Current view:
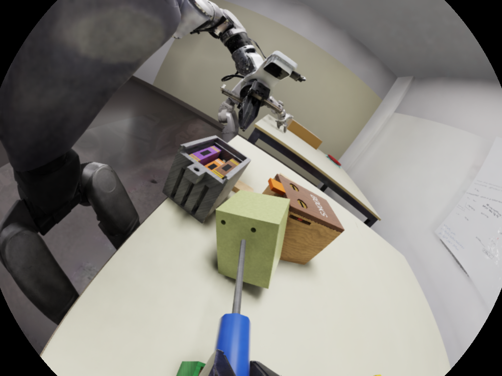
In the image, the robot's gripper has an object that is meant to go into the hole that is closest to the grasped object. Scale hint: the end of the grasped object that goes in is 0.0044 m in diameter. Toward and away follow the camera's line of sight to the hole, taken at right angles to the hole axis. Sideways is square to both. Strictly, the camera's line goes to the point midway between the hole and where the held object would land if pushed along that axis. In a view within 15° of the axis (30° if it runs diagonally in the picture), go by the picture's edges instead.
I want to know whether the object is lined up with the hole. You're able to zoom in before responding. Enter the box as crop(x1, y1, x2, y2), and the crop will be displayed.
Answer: crop(170, 210, 270, 310)
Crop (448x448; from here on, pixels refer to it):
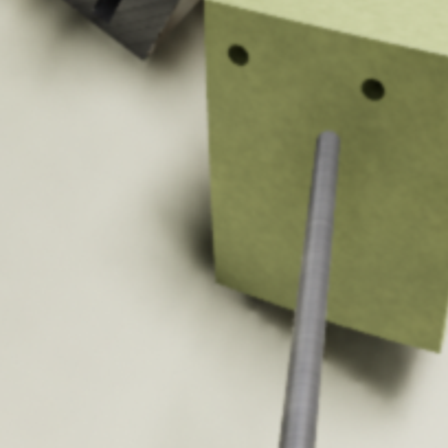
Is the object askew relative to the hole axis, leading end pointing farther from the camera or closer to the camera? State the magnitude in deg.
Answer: Farther, 10°
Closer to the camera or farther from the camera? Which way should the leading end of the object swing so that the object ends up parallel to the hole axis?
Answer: Closer
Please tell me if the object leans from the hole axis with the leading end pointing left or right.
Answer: Left
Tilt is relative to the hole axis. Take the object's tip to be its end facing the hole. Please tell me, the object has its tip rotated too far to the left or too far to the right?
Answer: Too far to the left.
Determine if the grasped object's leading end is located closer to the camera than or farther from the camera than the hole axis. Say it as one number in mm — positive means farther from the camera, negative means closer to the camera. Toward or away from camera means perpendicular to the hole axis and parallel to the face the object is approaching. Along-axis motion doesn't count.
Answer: 3.0
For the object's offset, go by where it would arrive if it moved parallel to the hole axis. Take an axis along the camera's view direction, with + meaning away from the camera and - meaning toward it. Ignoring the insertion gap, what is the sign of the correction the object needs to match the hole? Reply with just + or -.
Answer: -
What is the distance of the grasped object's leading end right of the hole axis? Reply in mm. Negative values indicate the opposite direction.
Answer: -1.9
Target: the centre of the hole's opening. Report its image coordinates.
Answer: (372, 89)
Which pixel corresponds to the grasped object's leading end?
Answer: (328, 135)
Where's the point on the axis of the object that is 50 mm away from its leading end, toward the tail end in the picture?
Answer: (308, 330)
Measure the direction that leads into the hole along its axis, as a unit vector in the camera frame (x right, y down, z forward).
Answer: [0.34, -0.30, 0.89]
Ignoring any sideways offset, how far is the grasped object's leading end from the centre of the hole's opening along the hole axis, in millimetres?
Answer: 15.9 mm
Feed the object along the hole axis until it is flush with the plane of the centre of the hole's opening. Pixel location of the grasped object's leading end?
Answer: (358, 94)
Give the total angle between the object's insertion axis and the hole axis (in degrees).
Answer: 19°
